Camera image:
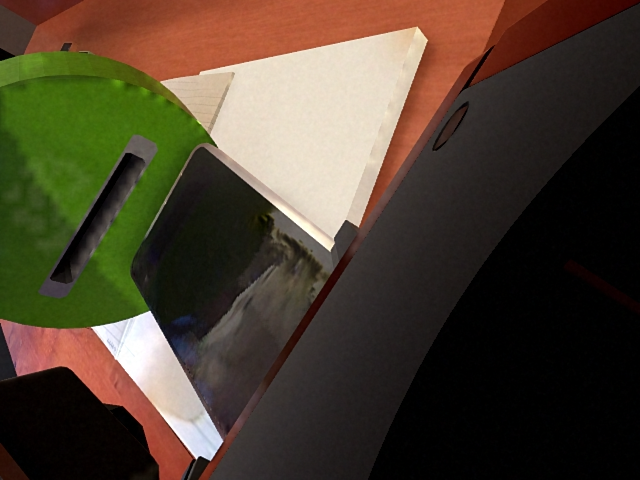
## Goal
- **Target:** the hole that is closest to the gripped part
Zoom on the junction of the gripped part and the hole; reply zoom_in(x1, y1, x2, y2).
zoom_in(10, 50, 400, 440)
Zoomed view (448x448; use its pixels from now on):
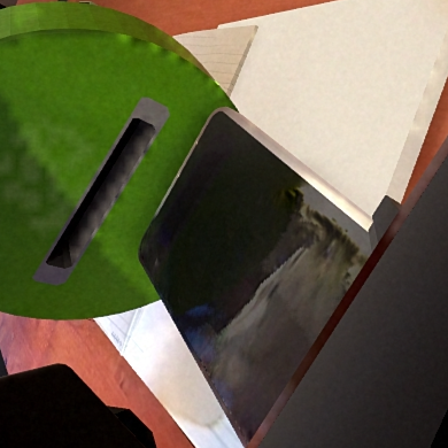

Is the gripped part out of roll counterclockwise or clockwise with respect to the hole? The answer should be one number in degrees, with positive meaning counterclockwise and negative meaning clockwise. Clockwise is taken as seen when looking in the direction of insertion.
1

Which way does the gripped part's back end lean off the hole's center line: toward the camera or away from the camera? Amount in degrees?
toward, 1 degree

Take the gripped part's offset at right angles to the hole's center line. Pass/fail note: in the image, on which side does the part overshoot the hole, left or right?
Right

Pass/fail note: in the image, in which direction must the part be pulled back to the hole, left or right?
Left

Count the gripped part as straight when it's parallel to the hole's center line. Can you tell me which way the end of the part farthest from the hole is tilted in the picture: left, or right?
Right

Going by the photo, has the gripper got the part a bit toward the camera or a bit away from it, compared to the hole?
A bit toward the camera, 1.0 mm.

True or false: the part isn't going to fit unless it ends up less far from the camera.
False
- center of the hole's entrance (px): x=100, y=197
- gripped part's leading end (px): x=183, y=181
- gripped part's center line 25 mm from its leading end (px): x=205, y=208
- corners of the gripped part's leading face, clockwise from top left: x=212, y=107, x=230, y=116, x=156, y=248, x=136, y=244
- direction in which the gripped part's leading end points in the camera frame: [-0.58, -0.48, 0.65]
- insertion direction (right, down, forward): [-0.48, -0.54, 0.69]
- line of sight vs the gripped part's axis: 33 degrees
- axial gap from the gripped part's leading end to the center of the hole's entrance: 8.6 mm
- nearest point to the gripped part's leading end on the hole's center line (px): x=103, y=207
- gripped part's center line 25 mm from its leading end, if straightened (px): x=198, y=211
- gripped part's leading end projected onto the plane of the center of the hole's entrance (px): x=178, y=171
